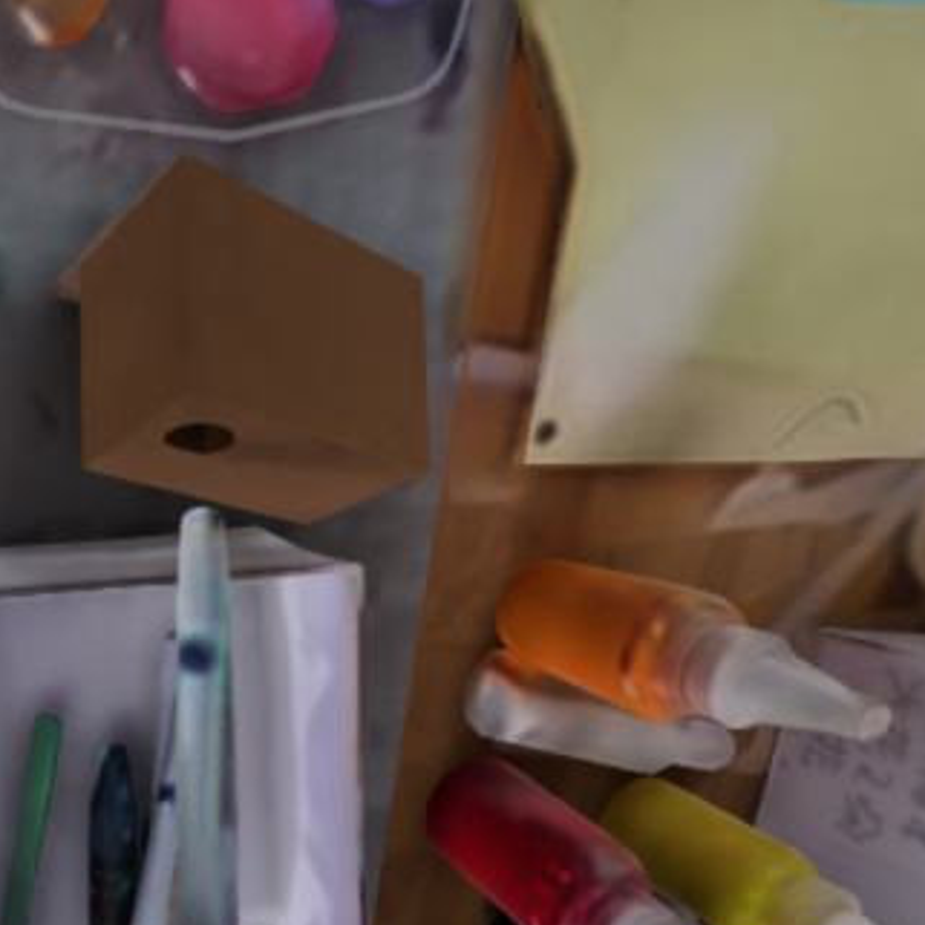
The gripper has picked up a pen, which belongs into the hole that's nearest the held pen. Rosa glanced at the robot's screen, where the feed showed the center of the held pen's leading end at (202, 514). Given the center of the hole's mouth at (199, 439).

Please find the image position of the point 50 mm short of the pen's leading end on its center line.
(207, 824)
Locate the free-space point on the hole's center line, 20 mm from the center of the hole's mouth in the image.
(202, 565)
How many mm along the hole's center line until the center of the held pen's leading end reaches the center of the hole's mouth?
12.0 mm
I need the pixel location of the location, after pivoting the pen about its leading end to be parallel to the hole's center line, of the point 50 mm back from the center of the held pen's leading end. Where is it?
(210, 836)
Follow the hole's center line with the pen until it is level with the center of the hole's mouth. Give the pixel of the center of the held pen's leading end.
(200, 439)
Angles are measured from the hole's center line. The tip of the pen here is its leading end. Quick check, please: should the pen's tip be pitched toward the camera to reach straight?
Yes
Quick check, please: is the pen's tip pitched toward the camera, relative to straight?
No
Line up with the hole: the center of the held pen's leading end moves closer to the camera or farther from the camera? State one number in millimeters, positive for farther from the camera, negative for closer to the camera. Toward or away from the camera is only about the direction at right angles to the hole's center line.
0.2
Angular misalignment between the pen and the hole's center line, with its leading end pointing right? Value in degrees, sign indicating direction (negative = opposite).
0
